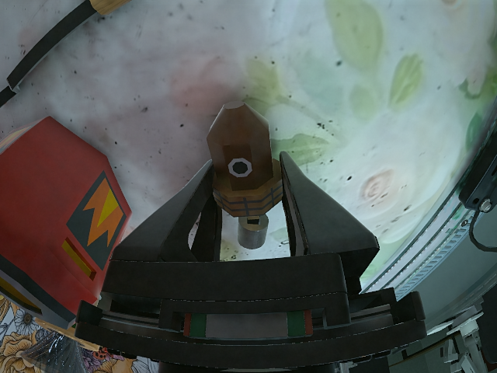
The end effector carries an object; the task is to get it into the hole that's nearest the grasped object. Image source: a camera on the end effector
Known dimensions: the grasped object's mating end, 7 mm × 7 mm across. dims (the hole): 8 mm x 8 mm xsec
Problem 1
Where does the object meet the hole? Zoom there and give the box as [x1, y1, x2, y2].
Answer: [210, 160, 310, 260]
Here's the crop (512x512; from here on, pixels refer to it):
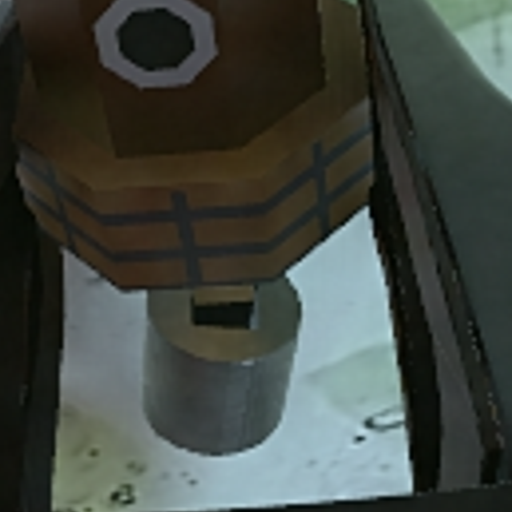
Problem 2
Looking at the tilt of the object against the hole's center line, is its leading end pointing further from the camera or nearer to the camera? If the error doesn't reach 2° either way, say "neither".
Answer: further
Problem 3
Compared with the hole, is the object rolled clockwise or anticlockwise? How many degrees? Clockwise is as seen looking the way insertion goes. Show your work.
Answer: Across its leading end, its midline runs from (196, 284) to (254, 280)
Matched to the hole, that would run from (196, 284) to (254, 279)
So it's rolled about 2° clockwise
So: clockwise, 2°
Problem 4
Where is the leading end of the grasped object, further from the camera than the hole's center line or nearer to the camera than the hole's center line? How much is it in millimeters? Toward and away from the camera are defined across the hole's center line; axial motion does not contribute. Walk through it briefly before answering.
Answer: Leading end at (225, 282), hole at (224, 303)
Gap along the axis ≈ 1.5 mm
Pushed straight in, it lands at (224, 291)
Its miss has a component of 11.9 px further from the camera
Scale that way ≈ 6.0 px/mm
Offset = 11.9 / 6.0 = 2.0 mm
So: further, 2.0 mm
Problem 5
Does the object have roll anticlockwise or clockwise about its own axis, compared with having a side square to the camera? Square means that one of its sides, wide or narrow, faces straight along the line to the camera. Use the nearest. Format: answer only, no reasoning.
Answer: clockwise
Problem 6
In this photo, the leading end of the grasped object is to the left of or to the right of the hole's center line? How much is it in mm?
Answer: left, 0.3 mm
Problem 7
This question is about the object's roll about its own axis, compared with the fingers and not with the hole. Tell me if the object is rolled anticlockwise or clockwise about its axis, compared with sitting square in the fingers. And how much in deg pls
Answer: clockwise, 1°
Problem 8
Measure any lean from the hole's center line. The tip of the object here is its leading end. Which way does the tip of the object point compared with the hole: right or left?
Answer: Right
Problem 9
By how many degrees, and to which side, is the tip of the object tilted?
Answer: 12° to the right
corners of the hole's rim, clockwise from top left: (191, 277), (257, 280), (259, 329), (191, 326)
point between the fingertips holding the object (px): (193, 31)
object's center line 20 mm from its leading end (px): (202, 157)
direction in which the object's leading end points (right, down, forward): [0.14, 0.75, 0.64]
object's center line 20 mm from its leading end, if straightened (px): (242, 152)
